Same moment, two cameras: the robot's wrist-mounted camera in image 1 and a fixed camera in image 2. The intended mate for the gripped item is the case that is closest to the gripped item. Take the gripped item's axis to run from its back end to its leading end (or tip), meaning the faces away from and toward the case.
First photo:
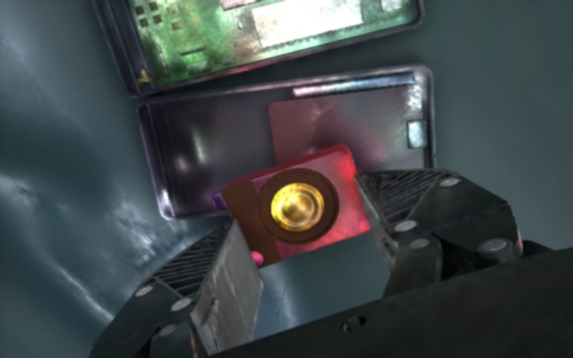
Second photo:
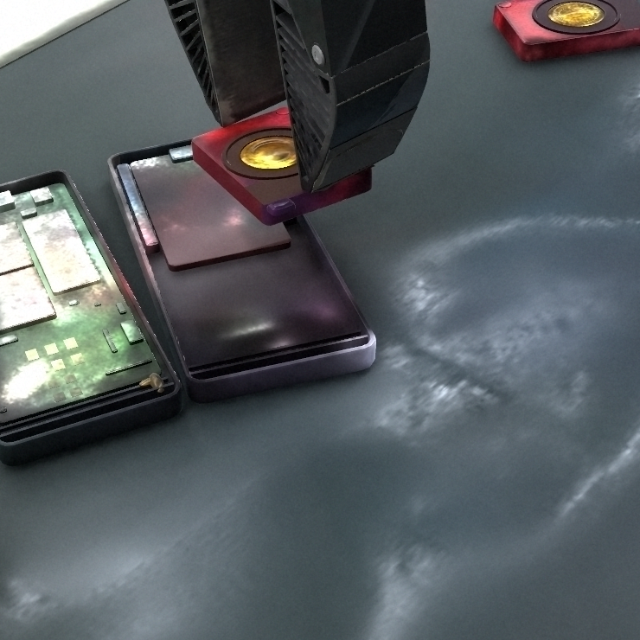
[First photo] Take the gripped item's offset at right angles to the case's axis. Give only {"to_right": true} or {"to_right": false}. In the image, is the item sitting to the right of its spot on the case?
{"to_right": true}
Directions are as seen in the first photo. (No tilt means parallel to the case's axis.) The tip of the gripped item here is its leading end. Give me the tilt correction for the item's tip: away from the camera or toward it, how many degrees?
Toward the camera, 2.9°
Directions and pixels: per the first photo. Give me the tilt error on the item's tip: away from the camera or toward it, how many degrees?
Away from the camera, 2.9°
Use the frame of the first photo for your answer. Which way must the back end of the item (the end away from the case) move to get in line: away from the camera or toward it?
Away from the camera
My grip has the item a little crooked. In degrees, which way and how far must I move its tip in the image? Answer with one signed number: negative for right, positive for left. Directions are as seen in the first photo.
-4.4°
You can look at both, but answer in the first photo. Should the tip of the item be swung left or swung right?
It should be swung right.
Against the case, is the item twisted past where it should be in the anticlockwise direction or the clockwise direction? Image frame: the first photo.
anticlockwise
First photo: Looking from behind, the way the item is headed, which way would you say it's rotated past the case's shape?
Counterclockwise.
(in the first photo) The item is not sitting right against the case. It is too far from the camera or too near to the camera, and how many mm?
Too far from the camera, by 15.0 mm.
